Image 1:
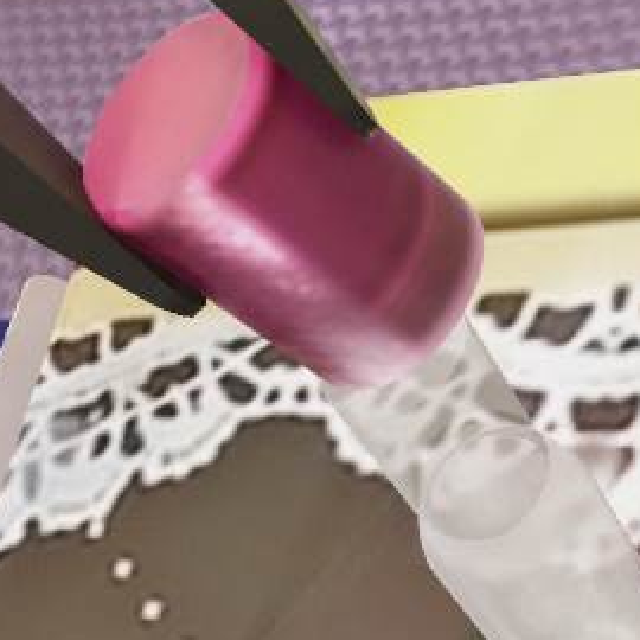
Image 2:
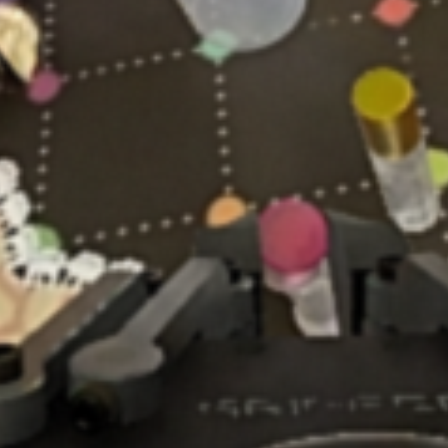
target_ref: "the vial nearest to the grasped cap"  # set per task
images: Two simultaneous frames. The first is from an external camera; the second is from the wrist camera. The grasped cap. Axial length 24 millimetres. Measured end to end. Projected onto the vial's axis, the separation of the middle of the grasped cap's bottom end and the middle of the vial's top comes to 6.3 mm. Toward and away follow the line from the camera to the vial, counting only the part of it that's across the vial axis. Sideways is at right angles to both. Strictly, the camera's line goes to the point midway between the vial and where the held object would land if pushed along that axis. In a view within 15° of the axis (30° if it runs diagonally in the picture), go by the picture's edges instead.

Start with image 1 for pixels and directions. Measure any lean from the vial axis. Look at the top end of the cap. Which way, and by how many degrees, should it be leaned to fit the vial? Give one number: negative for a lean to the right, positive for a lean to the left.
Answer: -14.5°
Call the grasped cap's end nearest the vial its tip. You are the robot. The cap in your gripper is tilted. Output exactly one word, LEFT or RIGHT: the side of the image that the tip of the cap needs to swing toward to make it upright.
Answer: LEFT
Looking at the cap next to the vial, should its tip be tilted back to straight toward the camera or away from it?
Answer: Its tip should be tilted back away from the camera.
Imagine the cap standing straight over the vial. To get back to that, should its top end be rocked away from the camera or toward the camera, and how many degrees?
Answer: Toward the camera, 10.7 degrees.
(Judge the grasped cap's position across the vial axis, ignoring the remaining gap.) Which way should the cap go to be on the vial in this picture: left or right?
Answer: left
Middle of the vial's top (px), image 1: (389, 345)
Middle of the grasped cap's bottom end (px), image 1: (393, 288)
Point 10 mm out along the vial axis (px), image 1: (338, 272)
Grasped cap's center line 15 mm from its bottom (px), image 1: (254, 181)
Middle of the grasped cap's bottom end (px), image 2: (288, 257)
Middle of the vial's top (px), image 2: (303, 270)
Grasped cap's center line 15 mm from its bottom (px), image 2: (290, 243)
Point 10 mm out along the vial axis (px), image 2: (295, 254)
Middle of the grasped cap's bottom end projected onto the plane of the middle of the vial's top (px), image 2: (293, 266)
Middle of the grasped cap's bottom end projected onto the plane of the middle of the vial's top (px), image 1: (423, 334)
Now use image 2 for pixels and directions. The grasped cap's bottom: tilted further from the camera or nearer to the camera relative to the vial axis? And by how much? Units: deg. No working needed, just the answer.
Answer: 16.1 deg further
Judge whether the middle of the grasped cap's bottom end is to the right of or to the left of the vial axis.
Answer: Left
